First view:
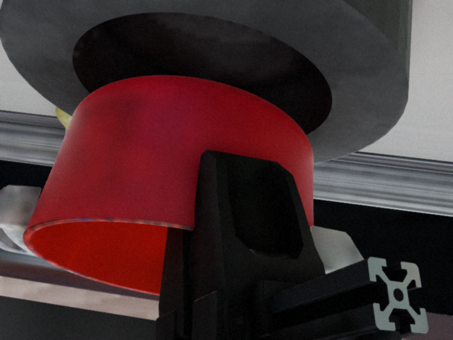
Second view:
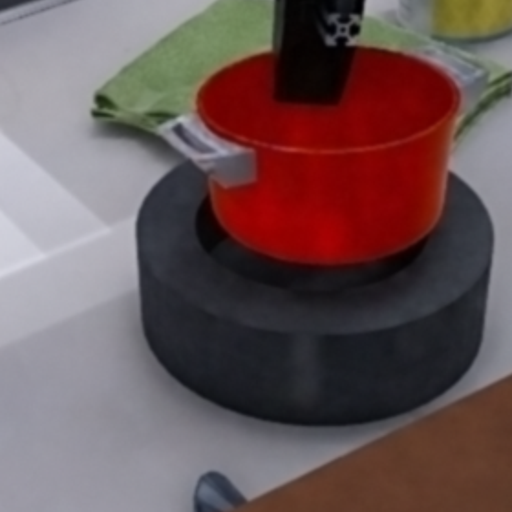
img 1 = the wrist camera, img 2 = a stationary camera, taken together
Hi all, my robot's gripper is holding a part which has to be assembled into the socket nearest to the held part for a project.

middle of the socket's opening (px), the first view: [201, 93]
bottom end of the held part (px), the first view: [195, 136]
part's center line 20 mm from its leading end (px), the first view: [185, 189]
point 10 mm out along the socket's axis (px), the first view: [196, 120]
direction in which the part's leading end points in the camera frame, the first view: [0.13, -0.90, 0.41]
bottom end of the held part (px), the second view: [325, 211]
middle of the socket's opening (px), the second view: [309, 221]
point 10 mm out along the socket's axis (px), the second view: [310, 198]
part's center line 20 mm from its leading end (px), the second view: [325, 162]
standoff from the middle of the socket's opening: 11 mm
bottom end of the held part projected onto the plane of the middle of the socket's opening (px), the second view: [324, 235]
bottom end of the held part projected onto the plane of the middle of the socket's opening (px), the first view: [200, 107]
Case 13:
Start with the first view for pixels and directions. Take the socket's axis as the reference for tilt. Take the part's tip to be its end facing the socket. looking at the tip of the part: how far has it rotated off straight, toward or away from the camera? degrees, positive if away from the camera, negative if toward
+4°
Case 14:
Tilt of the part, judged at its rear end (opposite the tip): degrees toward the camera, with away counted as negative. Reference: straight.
4°
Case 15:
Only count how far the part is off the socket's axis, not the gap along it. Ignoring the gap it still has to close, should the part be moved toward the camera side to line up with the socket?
Yes
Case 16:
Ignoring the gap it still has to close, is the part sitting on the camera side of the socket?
No
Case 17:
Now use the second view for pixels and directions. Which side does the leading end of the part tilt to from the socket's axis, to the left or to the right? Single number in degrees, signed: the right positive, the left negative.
1
